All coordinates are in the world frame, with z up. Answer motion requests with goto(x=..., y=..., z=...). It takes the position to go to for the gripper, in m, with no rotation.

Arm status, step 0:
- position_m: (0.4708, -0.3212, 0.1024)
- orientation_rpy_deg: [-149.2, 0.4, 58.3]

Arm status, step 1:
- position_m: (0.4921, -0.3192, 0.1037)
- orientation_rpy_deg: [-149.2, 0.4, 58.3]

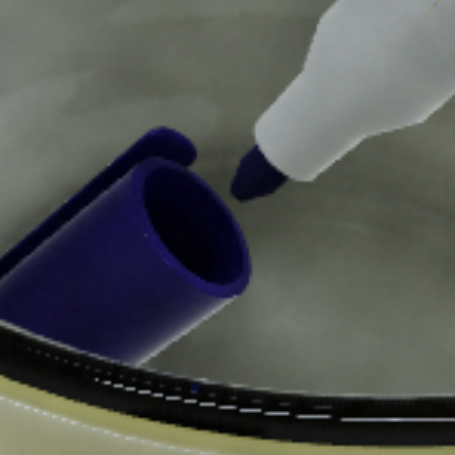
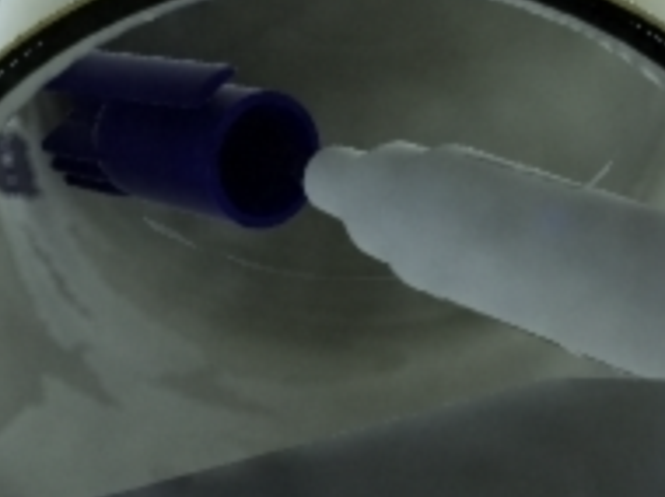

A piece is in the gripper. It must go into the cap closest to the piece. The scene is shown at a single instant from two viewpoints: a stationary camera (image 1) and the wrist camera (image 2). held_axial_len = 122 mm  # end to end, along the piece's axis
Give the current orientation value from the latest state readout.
[-149.2, 0.4, 58.3]
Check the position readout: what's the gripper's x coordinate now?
0.4921 m
